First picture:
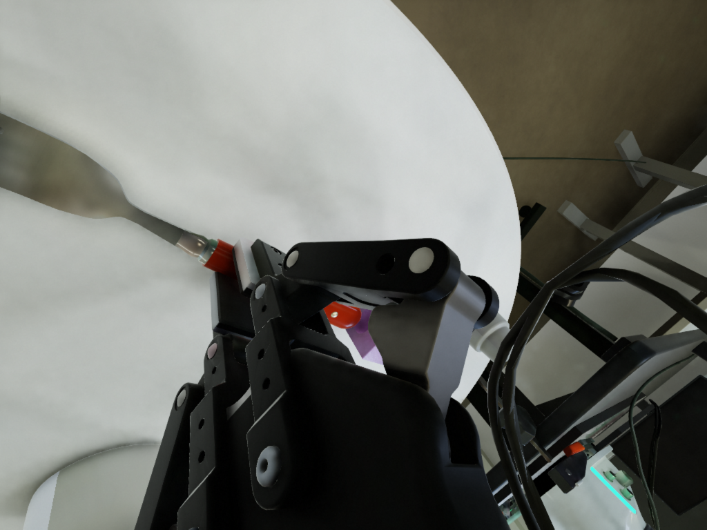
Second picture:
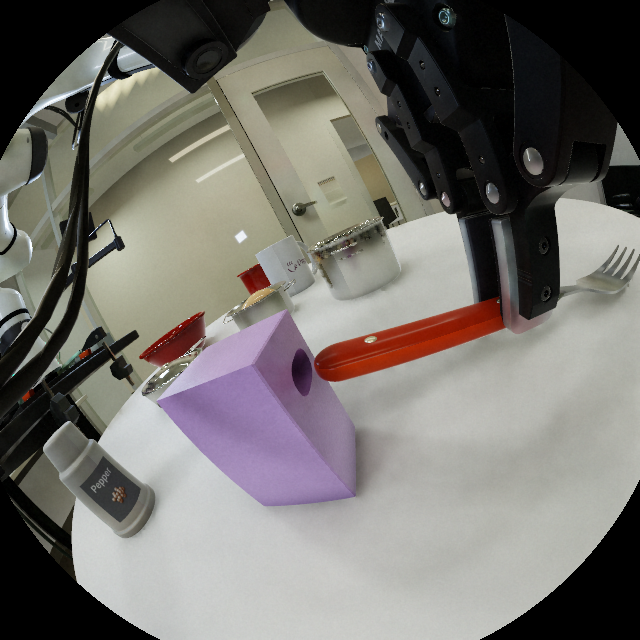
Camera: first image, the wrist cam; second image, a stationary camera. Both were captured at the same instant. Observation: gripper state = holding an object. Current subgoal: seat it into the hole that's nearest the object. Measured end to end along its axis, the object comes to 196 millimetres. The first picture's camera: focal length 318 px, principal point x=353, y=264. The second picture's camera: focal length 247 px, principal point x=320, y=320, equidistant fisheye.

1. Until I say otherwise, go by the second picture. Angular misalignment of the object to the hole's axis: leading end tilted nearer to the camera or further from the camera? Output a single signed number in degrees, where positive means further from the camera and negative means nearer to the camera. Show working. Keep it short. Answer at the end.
If it were straight, the object would be seen about 71° from end-on
It's seen about 79° from end-on
Its tail end leans 79 - 71 = 8° further from the camera, so its leading end points nearer to the camera
Answer: -8

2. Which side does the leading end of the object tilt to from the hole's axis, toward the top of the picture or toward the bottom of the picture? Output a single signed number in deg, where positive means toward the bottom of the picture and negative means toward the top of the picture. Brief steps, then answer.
Leading end at x=314, y=367
50 mm back along its center line: x=456, y=328
If it were straight, that would be at x=457, y=308
The difference has a component of 18.7 px toward the bottom of the picture
At about 3.05 px/mm, that's 18.7 / 3.05 = 6.1 mm
Its tail end leans asin(6.1 / 50) = 7° that way, so its leading end points toward the top of the picture
Answer: -7

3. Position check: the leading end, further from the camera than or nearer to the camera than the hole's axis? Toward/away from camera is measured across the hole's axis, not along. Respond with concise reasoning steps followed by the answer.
The second picture: leading end at x=314, y=367, hole at x=302, y=370
The first picture: leading end at x=357, y=320, hole at x=366, y=319
Let g be the gap along the axis, d the offset away from the second picture's camera, and s the offset downward in the second picture
s ≈ 0.2 mm
In the second picture it looks 4.1 mm out along the axis: 0.93 g + 0.37 d = 4.1
In the first picture it looks 2.8 mm across the axis (down is positive): 0.58 d - 0.82 s = 2.8
Solving: g = 2.4 mm, d = 5.1 mm
Answer: Further
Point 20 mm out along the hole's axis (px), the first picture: x=346, y=310
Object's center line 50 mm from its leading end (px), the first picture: x=288, y=288
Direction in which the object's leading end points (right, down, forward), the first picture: [0.71, 0.42, 0.56]
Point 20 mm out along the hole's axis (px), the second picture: x=362, y=348
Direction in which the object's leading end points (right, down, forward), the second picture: [-0.96, 0.25, 0.12]
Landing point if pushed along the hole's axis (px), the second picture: x=308, y=369
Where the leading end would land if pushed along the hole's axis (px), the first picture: x=359, y=321

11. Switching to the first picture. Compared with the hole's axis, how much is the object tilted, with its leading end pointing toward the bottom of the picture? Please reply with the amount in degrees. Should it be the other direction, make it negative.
1

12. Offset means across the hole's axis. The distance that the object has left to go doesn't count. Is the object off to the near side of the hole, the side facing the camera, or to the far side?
far

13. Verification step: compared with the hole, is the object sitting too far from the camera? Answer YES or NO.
YES
